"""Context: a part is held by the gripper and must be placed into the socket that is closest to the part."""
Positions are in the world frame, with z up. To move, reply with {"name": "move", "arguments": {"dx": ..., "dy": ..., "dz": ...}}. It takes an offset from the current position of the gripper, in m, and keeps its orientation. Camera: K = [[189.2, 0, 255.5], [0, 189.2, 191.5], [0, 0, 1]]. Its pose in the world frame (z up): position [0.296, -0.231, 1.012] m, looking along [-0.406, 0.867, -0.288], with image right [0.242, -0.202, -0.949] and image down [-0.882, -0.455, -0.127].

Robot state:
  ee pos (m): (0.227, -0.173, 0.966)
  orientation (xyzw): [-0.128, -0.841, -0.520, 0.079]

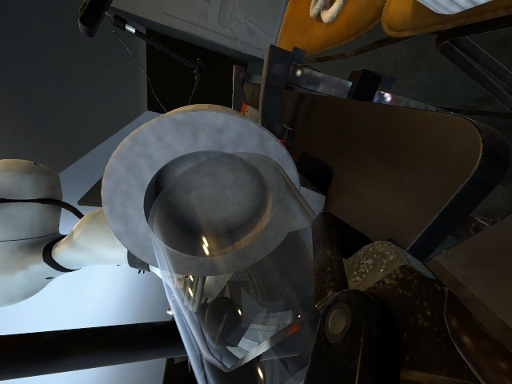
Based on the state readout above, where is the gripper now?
(0.227, -0.173, 0.966)
